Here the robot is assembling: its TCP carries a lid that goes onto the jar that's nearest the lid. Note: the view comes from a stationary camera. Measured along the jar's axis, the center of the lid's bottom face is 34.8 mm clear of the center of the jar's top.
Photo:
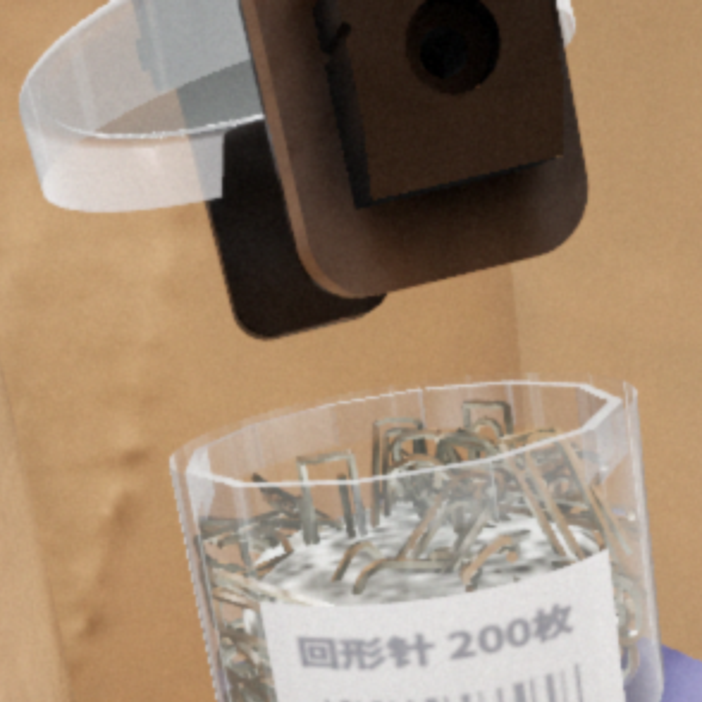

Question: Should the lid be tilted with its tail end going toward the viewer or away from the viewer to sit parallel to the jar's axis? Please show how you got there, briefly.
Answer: Bottom at (301, 127)
10 mm back along its center line: (277, 34)
If it were straight, that would be at (286, 29)
The difference has a component of 2.0 px away from the viewer
At about 2.1 px/mm, that's 2.0 / 2.1 = 1.0 mm
Its tail end leans asin(1.0 / 10) = 6° that way, so its bottom points toward the viewer
Answer: Toward

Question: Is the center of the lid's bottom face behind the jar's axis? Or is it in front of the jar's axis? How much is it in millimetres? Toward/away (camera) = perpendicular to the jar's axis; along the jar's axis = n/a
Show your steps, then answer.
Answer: Bottom at (301, 127), jar at (393, 426)
Gap along the axis ≈ 34.8 mm
Pushed straight on, it lands at (350, 440)
Its miss has a component of 7.6 px toward the viewer
Scale that way ≈ 1.67 px/mm
Offset = 7.6 / 1.67 = 4.6 mm
Answer: 4.6 mm in front
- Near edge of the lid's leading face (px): (277, 49)
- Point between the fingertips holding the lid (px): (359, 287)
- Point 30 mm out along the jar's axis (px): (355, 167)
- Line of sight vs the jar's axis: 79 degrees
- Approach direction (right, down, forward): [0.17, 0.96, 0.20]
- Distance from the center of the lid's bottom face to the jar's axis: 6.9 mm
